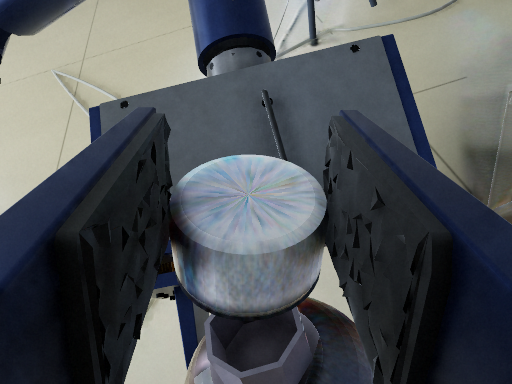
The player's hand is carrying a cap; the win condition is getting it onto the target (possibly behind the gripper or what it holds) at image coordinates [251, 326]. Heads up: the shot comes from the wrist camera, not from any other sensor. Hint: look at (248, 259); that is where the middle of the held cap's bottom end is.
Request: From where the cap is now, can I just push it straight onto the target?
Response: No. Tilt the cap's rear end 14° to the left, pivoting on its bottom. Shift the cap 5 mm to the left. Then guide it straight on.
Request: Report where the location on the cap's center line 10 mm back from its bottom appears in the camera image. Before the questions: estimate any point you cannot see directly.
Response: (247, 226)
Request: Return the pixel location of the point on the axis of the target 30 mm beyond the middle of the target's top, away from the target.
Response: (218, 252)
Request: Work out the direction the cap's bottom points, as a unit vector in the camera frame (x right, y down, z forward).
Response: [0.00, 0.78, 0.62]
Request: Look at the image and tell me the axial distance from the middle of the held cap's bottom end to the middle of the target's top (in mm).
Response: 24
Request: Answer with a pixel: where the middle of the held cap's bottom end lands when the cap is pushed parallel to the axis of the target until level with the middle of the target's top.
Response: (270, 316)
